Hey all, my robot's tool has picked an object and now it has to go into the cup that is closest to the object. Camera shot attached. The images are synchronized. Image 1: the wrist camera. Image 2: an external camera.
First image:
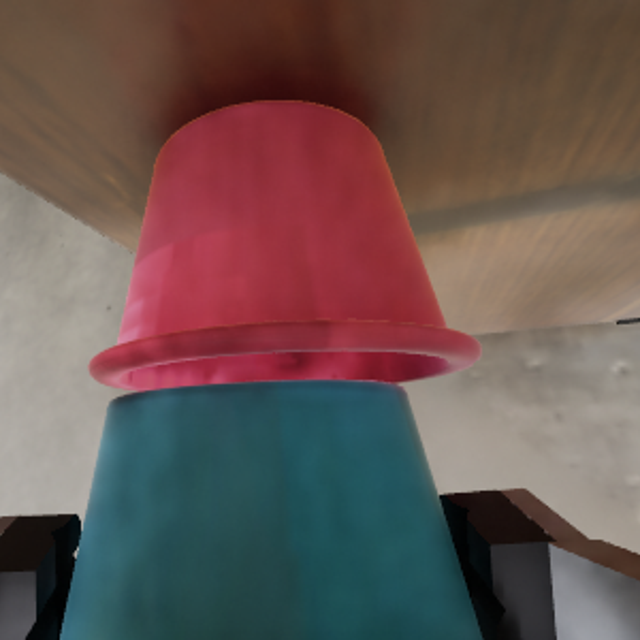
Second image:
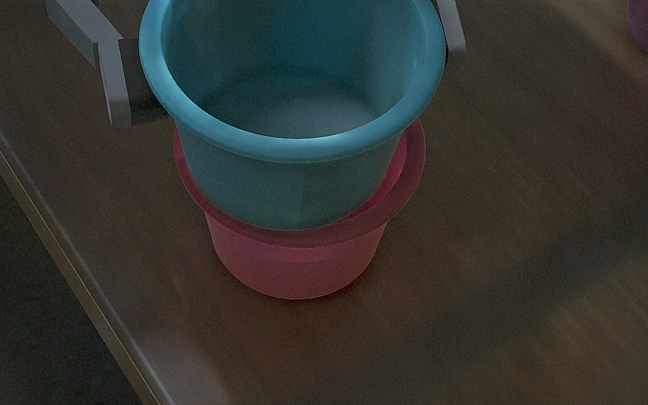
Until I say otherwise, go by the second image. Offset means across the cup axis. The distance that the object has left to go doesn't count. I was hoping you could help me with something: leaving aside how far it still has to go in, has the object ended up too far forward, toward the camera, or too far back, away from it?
forward
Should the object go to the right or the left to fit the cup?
It should go to the right.
